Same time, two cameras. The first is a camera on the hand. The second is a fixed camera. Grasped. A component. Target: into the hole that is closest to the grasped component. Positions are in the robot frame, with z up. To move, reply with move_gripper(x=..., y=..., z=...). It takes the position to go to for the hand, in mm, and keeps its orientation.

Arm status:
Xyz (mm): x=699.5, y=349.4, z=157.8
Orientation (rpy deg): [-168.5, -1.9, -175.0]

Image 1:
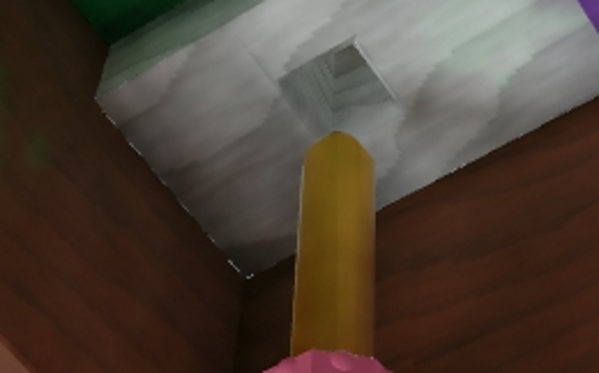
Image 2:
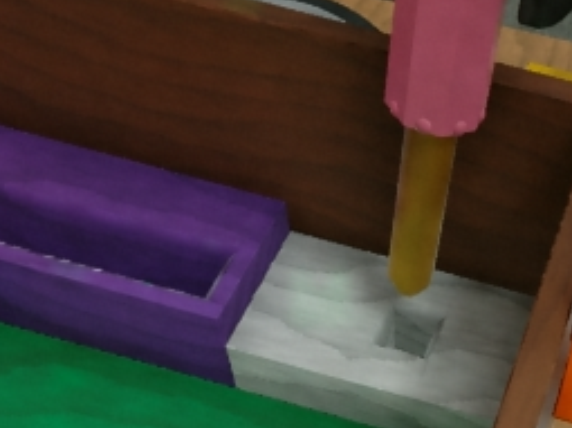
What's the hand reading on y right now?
349.4
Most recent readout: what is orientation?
[-168.5, -1.9, -175.0]
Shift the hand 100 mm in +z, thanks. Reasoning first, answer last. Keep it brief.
Now at x=699.5, y=349.4, z=157.8
Move by x=0.0, y=0.0, z=100.0
x: 699.5 + 0.0 = 699.5
y: 349.4 + 0.0 = 349.4
z: 157.8 + 100.0 = 257.8
Final answer: move_gripper(x=699.5, y=349.4, z=257.8)
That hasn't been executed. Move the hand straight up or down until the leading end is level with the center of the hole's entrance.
move_gripper(x=699.5, y=349.4, z=148.9)
